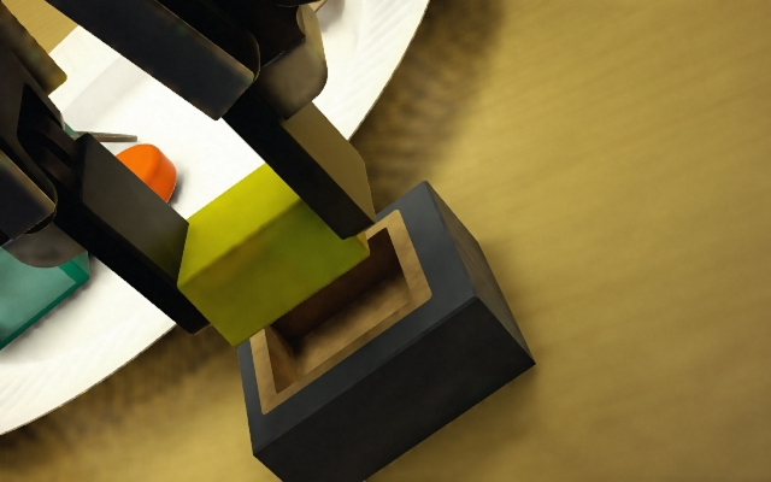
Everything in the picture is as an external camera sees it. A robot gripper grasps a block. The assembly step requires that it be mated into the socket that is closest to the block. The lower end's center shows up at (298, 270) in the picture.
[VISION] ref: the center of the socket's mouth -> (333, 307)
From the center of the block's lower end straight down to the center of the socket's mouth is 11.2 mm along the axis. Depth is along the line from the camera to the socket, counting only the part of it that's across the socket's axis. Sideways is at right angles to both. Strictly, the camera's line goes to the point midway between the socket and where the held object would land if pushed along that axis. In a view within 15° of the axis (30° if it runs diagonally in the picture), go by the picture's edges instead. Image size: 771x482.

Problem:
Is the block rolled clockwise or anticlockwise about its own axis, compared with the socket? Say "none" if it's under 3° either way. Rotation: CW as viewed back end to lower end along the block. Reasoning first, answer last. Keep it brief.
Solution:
Across its lower end, its midline runs from (234, 315) to (365, 224)
Matched to the socket, that would run from (234, 315) to (365, 223)
So it's rolled about 1° clockwise
Final answer: none
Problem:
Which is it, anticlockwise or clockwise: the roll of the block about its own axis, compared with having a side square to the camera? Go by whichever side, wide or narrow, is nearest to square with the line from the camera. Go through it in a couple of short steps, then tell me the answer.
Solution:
Across its lower end, its midline runs from (234, 315) to (365, 224)
Square to the camera, that would run from (236, 324) to (360, 216)
So it's rolled about 16° clockwise
Final answer: Clockwise
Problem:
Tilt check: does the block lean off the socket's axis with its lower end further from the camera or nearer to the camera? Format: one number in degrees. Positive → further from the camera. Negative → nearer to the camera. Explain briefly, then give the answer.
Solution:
If it were straight, the block would be seen about 61° from end-on
It's seen about 66° from end-on
Its back end leans 66 - 61 = 5° further from the camera, so its lower end points nearer to the camera
Final answer: -5
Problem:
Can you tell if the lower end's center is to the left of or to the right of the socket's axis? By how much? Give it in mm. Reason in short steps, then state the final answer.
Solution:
Lower end at (298, 270), socket at (333, 307)
Gap along the axis ≈ 11.2 mm
Pushed straight in, it lands at (333, 305)
Its miss has a component of 1.5 px to the right
Scale that way ≈ 5.11 px/mm
Offset = 1.5 / 5.11 = 0.3 mm
Final answer: Right, 0.3 mm
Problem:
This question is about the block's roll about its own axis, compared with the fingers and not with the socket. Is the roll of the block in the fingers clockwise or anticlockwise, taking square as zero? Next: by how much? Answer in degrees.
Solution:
Anticlockwise, 6°
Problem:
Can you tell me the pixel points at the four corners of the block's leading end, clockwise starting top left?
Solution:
(233, 282), (358, 195), (372, 256), (234, 350)
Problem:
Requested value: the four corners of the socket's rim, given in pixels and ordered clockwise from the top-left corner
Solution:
(261, 315), (386, 226), (413, 298), (276, 395)
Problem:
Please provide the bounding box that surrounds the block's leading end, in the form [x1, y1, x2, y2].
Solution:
[233, 195, 372, 350]
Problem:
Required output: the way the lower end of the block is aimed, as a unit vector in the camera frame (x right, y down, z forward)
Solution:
[0.58, 0.70, 0.43]
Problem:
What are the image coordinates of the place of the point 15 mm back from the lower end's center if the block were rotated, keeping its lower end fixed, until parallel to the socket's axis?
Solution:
(250, 219)
